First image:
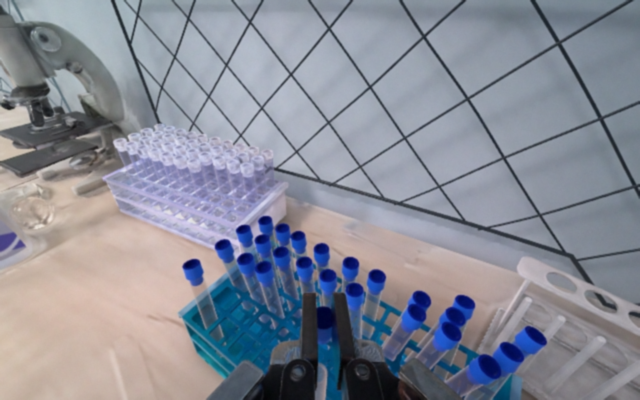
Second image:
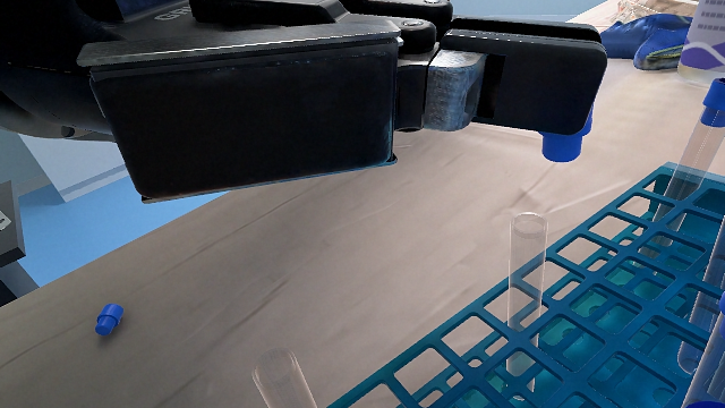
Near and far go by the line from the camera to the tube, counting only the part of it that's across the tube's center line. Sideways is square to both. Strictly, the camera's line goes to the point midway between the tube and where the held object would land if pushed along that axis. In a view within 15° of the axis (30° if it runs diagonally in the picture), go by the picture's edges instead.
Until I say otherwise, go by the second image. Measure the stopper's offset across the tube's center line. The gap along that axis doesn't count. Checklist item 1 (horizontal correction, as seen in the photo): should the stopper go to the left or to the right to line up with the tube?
Left

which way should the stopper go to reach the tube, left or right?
left

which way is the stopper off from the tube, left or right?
right

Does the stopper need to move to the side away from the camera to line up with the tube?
Yes

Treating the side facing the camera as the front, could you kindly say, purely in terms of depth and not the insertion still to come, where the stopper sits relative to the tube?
In front of it

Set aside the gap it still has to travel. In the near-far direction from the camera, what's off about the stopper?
It's too near the camera.
